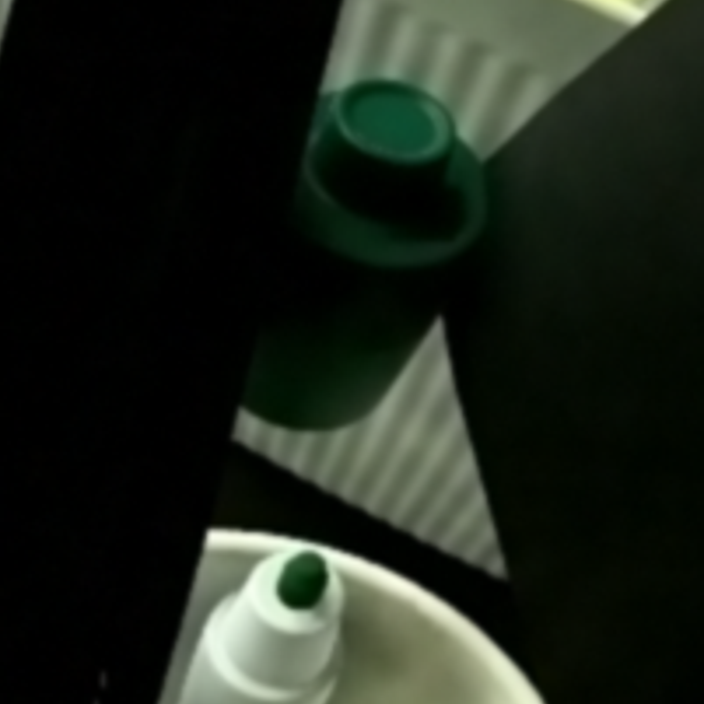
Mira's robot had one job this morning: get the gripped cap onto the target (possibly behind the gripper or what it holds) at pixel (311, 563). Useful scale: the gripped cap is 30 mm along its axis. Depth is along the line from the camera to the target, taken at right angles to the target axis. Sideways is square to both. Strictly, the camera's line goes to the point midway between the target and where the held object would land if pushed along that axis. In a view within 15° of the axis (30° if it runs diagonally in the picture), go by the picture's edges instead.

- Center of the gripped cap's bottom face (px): (299, 356)
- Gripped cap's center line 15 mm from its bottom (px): (341, 248)
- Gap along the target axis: 30 mm
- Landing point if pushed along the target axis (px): (247, 499)
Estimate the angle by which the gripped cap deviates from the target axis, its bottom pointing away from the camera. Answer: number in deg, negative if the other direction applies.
-3.6
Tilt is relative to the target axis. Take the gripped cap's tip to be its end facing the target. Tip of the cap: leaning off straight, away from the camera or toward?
Toward
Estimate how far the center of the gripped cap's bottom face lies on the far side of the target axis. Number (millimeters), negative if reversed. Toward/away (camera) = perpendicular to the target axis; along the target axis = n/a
4
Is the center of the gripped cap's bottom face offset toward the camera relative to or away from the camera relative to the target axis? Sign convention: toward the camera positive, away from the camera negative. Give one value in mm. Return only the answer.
-4
